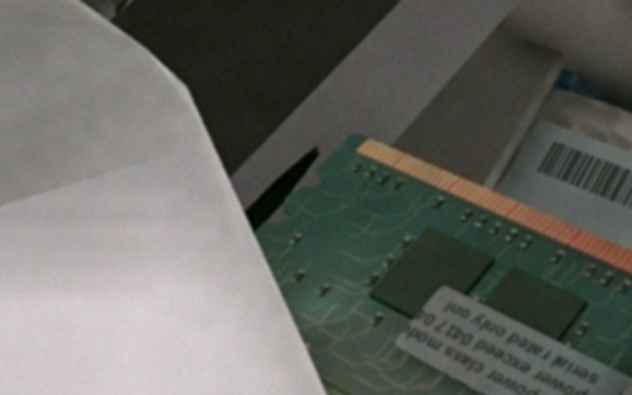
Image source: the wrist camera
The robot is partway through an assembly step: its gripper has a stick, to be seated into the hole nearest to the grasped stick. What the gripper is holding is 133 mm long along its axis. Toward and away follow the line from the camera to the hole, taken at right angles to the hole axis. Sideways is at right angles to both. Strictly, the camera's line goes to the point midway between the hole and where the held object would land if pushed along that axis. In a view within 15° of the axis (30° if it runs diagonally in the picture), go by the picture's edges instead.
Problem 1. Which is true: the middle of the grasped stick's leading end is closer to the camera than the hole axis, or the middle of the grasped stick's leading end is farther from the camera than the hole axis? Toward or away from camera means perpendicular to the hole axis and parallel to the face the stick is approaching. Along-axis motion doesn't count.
closer
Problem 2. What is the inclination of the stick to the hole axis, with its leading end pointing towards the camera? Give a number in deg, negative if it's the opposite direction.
-4
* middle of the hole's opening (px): (243, 229)
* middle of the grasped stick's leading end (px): (275, 215)
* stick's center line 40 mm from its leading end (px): (549, 354)
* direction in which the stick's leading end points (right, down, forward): [-0.76, -0.30, 0.57]
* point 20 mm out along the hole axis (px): (362, 288)
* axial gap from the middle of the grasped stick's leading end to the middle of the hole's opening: 10.3 mm
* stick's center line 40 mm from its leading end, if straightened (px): (561, 353)
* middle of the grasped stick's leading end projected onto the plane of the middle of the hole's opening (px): (214, 185)
